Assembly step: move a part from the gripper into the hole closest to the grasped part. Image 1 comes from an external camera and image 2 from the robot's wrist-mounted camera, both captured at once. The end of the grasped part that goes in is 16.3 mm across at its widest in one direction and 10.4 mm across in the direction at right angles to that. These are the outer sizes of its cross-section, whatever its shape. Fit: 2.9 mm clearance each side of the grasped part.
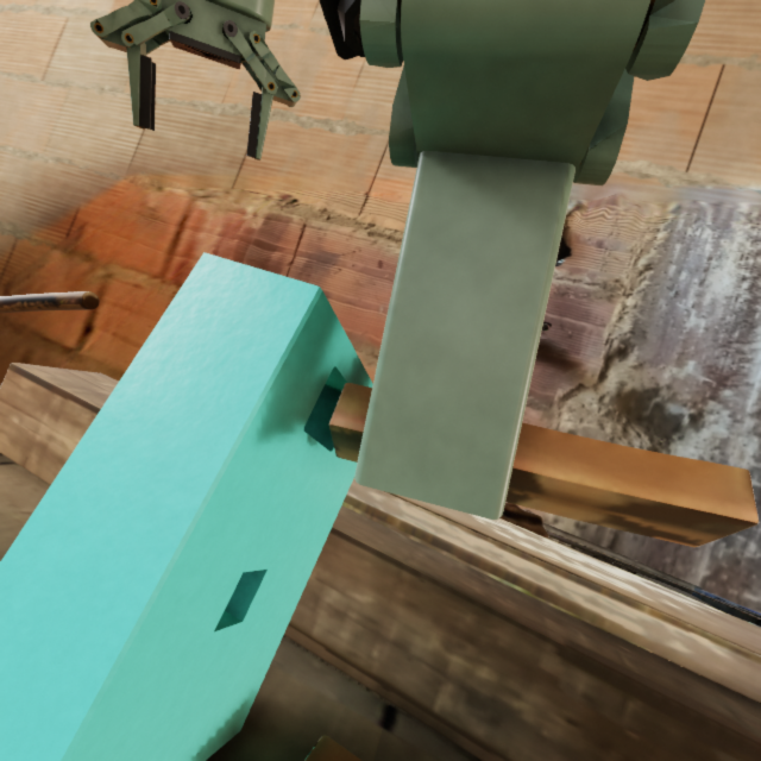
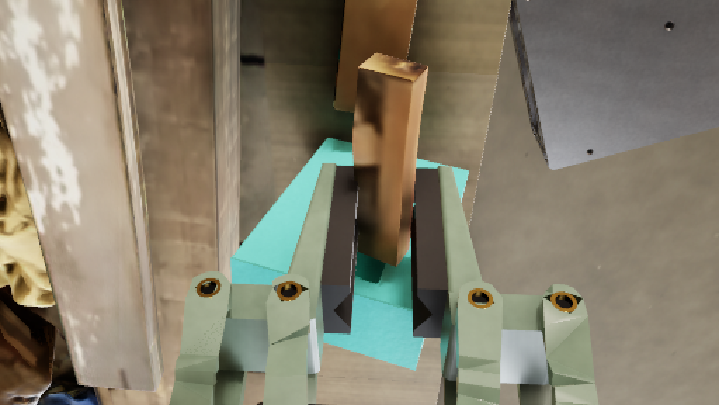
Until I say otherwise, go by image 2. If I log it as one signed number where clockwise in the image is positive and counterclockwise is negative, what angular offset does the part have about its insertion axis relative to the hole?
14°
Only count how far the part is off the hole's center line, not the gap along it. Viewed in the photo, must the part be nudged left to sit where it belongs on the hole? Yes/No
Yes
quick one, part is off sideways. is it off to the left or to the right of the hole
to the right
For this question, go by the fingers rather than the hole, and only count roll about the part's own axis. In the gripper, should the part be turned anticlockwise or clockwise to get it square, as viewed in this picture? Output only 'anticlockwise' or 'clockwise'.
anticlockwise
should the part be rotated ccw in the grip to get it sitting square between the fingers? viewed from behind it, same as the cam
yes
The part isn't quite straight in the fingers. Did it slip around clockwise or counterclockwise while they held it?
It slipped around clockwise, 28 degrees.
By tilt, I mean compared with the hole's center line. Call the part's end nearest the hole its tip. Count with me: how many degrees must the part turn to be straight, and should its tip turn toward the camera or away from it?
8 degrees, toward the camera.
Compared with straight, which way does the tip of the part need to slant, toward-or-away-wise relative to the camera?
Toward the camera
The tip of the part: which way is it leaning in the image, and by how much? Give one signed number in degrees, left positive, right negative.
-5°
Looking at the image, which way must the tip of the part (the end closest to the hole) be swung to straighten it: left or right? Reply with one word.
left
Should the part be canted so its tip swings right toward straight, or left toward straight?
Left
